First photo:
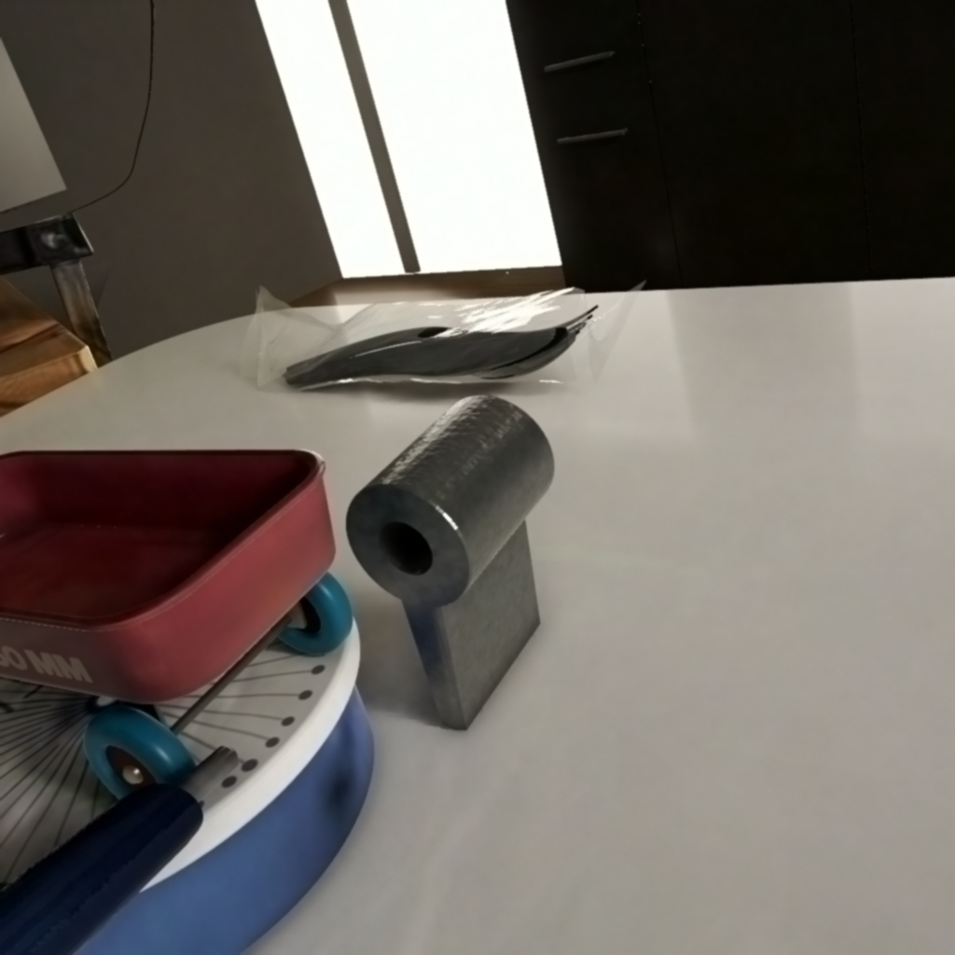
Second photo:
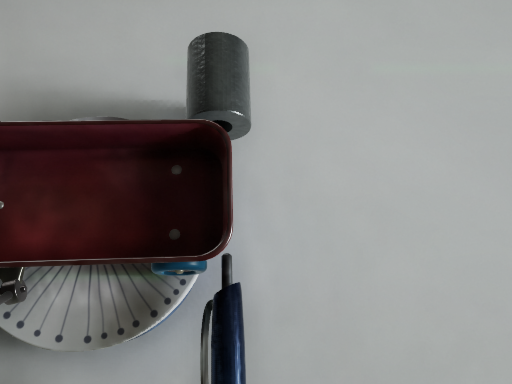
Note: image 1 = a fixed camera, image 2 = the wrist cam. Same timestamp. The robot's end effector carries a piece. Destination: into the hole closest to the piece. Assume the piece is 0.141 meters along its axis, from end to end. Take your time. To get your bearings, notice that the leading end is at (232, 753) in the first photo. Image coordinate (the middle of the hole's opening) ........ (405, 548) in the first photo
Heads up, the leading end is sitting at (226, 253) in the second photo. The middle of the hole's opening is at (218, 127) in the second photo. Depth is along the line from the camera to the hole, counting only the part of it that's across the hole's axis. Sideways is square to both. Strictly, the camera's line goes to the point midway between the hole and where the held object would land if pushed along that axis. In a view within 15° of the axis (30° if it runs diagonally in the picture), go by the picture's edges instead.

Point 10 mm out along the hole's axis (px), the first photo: (377, 578)
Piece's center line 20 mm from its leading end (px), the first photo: (129, 842)
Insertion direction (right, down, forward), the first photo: [0.47, -0.50, 0.73]
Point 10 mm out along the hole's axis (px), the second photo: (218, 148)
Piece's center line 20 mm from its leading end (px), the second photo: (227, 306)
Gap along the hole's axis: 54.3 mm
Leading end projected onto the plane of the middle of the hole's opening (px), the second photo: (225, 127)
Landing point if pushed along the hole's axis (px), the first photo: (418, 551)
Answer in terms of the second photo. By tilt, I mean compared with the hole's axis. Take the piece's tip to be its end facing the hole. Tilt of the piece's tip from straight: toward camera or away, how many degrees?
Away, 8.0°
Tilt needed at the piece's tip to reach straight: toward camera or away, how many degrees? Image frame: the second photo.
Toward, 8.0°
